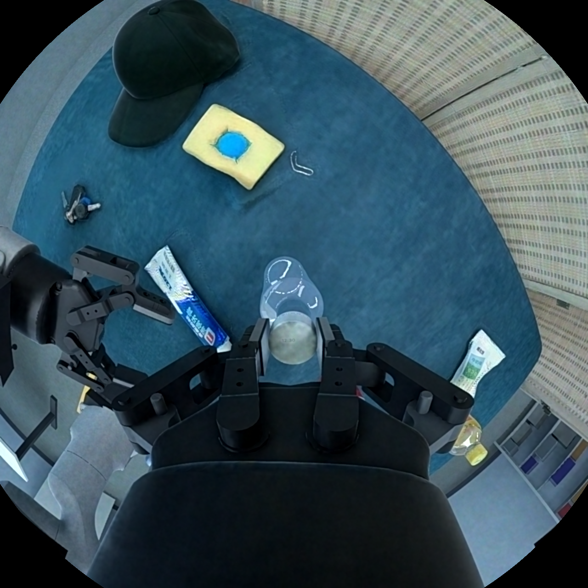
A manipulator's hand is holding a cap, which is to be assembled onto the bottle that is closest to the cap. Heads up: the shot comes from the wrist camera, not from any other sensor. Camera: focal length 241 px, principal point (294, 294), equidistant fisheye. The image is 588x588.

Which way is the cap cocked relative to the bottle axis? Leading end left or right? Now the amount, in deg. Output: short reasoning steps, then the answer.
Leading end at (293, 332)
10 mm back along its center line: (292, 339)
If it were straight, that would be at (294, 338)
The difference has a component of 1.3 px left
At about 1.54 px/mm, that's 1.3 / 1.54 = 0.8 mm
Its back end leans asin(0.8 / 10) = 5° that way, so its leading end points right
=> Right, 5 degrees
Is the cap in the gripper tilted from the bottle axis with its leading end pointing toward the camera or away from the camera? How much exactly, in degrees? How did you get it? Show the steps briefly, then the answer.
If it were straight, the cap would be seen about 25° from end-on
It's seen about 26° from end-on
Its back end leans 26 - 25 = 1° away from the camera, so its leading end points toward the camera
=> Toward, 1 degree
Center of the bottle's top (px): (294, 320)
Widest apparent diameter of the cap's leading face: 46 px
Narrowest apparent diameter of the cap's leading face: 41 px
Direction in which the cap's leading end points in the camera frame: [0.01, -0.29, 0.96]
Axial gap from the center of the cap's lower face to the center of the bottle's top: 15.8 mm
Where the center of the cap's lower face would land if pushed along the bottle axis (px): (291, 323)
